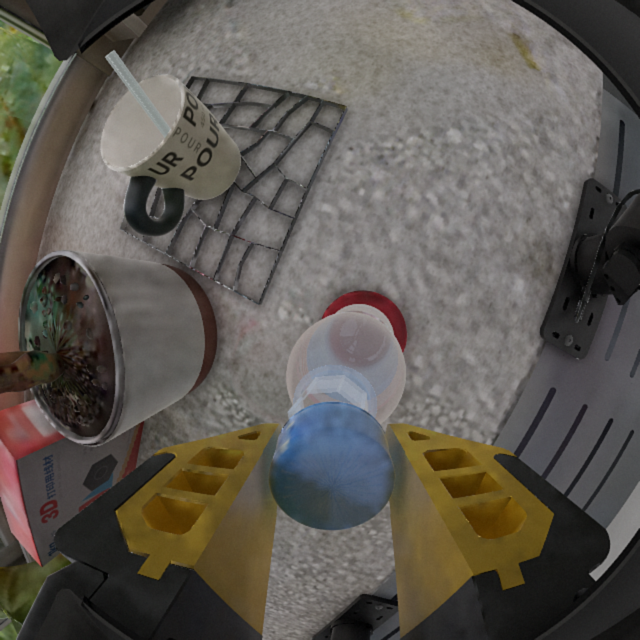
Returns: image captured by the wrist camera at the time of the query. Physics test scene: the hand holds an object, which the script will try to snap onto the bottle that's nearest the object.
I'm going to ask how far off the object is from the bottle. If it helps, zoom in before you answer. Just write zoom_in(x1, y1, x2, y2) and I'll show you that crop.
zoom_in(210, 330, 420, 540)
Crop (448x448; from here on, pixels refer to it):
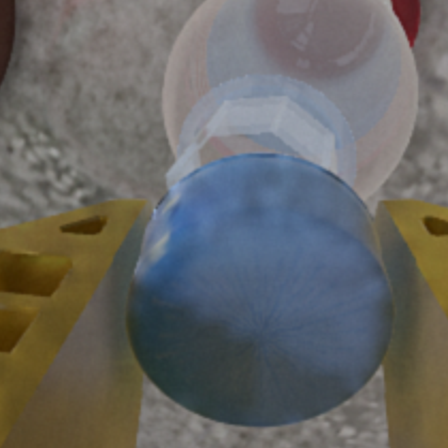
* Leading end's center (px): (260, 259)
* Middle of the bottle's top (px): (249, 204)
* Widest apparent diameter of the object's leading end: 234 px
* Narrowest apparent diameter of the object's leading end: 202 px
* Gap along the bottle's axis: 10.4 mm
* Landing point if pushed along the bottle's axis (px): (270, 226)

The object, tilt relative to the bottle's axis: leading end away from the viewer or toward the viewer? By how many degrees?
3° away

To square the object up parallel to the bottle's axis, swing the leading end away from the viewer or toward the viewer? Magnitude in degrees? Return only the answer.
3° toward

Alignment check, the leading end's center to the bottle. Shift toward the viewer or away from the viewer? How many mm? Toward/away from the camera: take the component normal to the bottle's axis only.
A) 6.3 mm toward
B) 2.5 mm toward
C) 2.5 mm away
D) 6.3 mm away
B

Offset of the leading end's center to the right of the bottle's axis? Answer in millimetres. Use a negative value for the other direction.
4.1
